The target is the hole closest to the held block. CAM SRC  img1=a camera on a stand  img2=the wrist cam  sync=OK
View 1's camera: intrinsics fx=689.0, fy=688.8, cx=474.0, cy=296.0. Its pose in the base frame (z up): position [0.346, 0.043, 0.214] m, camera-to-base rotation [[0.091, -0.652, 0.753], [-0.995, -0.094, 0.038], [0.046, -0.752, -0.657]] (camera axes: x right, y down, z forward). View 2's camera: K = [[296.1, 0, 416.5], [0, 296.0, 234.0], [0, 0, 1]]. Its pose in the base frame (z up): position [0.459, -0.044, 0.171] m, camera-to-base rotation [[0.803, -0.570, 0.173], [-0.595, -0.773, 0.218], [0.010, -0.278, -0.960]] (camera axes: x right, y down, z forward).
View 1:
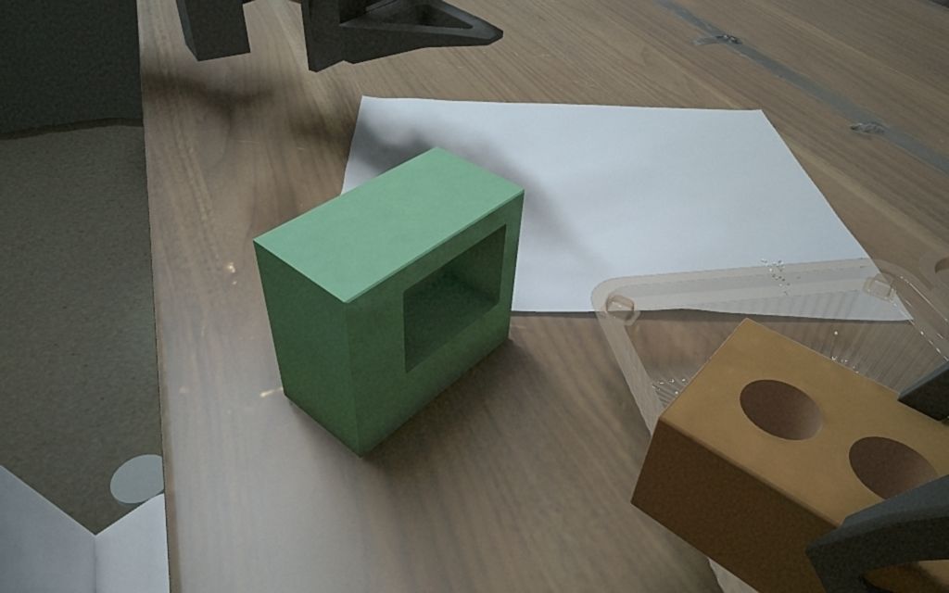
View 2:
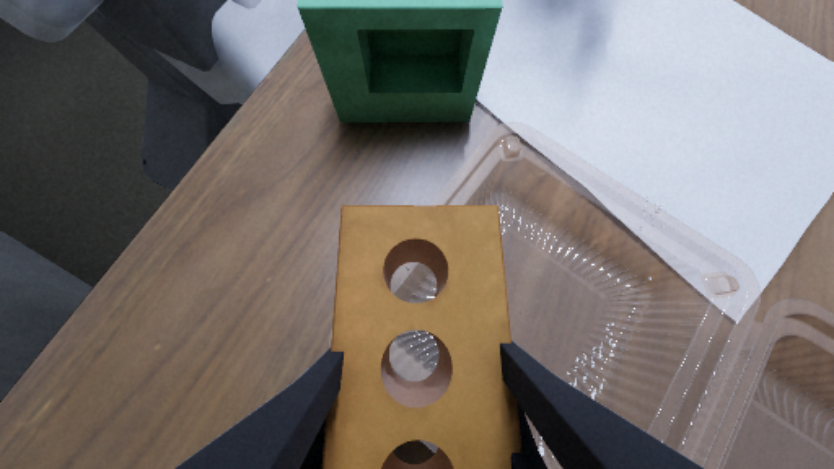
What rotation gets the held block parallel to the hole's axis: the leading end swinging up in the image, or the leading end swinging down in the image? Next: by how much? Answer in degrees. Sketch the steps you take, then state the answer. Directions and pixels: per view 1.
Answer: Leading end at (688, 408)
50 mm back along its center line: (862, 510)
If it were straight, that would be at (862, 510)
The difference has a component of 0.3 px up in the image
At about 3.86 px/mm, that's 0.3 / 3.86 = 0.1 mm
Its back end leans asin(0.1 / 50) = 0° that way
So: 0 degrees

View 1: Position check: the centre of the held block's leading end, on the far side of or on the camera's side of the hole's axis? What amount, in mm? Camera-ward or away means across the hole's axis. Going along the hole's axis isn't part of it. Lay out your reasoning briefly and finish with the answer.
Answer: View 1: leading end at (688, 408), hole at (456, 298)
View 2: leading end at (418, 222), hole at (415, 65)
Let g be the gap along the axis, d the offset away from view 1's camera, and s the offset downward in view 1
s ≈ -8.1 mm
In view 1 it looks 74.8 mm out along the axis: 0.87 g + 0.49 d + 0.01 s = 74.8
In view 2 it looks -0.2 mm across the axis (right is positive): 0.65 d - 0.76 s = -0.2
Solving: g = 91.6 mm, d = -9.8 mm
So: 9.8 mm to the camera's side

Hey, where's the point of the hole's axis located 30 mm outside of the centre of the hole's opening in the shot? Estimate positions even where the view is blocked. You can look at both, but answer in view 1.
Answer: (520, 337)

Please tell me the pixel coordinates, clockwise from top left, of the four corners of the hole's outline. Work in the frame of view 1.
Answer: (402, 291), (506, 223), (499, 302), (405, 374)

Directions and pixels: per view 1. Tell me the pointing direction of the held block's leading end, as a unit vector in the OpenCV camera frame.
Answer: [-0.75, -0.45, 0.48]

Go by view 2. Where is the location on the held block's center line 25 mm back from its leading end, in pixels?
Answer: (419, 286)

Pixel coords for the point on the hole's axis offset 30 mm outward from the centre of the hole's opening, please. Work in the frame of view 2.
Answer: (416, 113)

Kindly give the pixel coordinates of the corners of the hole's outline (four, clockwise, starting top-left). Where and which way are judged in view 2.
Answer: (356, 29), (474, 29), (461, 92), (369, 93)

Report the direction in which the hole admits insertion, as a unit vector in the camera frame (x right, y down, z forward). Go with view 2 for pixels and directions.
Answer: [-0.02, -0.96, 0.28]

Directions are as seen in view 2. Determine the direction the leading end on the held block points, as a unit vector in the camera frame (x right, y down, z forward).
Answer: [-0.01, -0.96, 0.29]

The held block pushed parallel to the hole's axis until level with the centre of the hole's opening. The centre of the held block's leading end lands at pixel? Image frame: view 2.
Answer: (414, 43)

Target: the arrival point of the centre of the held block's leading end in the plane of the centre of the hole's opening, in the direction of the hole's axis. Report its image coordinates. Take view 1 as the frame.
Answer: (456, 272)
